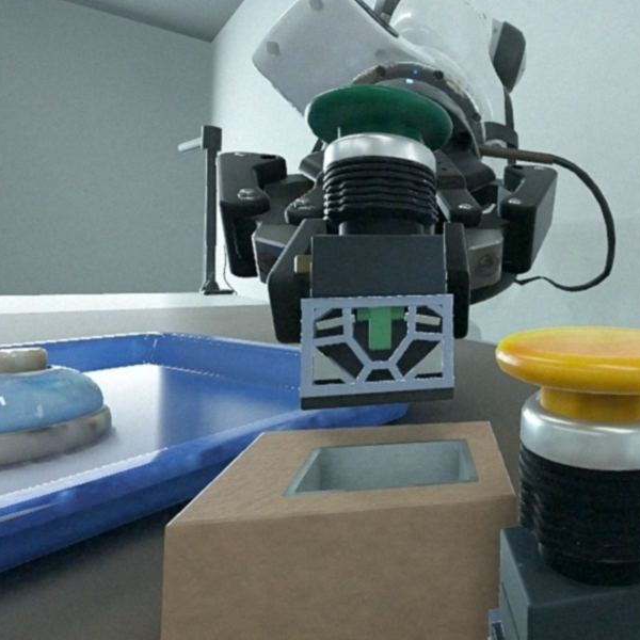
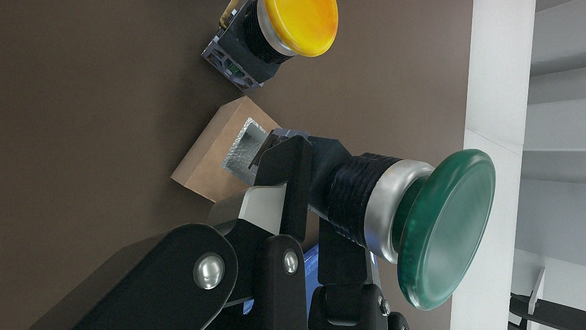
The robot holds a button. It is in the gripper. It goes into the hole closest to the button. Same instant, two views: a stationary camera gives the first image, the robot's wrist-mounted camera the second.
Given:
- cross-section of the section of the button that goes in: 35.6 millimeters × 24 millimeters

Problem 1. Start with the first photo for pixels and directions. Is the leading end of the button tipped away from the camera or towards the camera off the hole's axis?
towards
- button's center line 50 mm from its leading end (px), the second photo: (362, 198)
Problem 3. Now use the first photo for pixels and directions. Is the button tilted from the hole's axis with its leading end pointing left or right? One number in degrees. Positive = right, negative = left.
1
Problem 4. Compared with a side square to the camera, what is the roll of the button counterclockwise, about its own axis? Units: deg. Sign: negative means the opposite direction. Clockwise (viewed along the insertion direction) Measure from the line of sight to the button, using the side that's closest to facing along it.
-4
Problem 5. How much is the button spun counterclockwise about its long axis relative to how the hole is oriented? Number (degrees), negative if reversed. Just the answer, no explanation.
1
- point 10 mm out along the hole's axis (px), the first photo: (391, 424)
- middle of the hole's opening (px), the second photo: (264, 162)
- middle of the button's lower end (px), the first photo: (383, 400)
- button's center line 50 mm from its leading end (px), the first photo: (384, 213)
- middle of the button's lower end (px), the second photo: (283, 166)
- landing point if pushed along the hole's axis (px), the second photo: (267, 164)
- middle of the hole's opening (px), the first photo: (390, 462)
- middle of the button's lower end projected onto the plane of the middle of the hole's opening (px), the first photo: (381, 463)
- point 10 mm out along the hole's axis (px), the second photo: (274, 163)
